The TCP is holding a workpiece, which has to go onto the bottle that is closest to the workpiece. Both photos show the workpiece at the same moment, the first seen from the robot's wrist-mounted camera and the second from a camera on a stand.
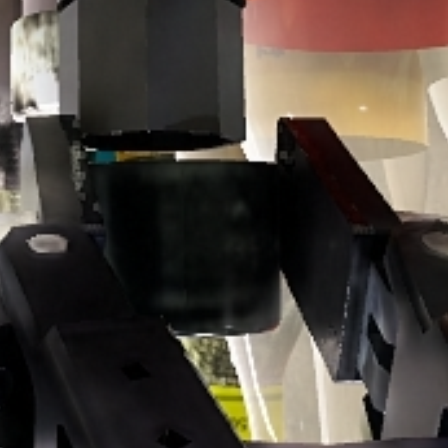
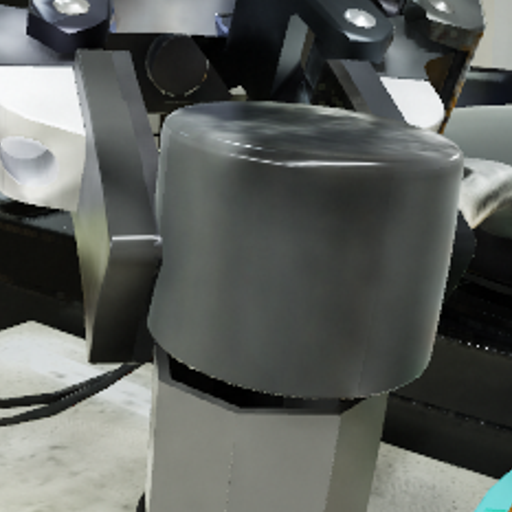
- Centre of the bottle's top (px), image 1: (150, 142)
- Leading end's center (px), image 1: (167, 164)
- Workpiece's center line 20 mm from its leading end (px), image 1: (171, 298)
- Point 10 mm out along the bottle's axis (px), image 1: (151, 208)
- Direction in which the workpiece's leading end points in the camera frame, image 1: [-0.01, -0.99, 0.13]
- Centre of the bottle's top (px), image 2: (268, 363)
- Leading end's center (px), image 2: (288, 332)
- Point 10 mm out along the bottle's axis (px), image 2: (276, 281)
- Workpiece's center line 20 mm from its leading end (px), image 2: (310, 164)
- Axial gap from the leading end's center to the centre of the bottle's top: 3 mm
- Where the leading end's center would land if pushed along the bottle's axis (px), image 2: (285, 359)
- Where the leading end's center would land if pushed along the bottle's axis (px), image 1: (166, 142)
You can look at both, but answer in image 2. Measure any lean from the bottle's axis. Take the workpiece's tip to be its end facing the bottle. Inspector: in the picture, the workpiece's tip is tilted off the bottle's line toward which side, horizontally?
Left
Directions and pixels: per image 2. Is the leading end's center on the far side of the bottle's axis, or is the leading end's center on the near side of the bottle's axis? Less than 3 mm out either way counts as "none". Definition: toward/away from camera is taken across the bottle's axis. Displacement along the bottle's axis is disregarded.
none
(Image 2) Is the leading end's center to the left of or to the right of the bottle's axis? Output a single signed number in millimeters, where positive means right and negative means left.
2
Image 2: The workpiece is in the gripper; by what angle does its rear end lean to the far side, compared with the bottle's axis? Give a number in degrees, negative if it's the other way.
-3
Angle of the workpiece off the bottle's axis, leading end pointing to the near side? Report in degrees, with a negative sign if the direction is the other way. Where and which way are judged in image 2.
-3
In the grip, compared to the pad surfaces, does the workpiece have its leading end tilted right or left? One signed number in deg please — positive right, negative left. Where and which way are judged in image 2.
-1
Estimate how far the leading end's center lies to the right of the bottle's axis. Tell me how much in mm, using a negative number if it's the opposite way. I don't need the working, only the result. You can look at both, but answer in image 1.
2
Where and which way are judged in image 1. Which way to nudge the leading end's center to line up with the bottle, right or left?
Left
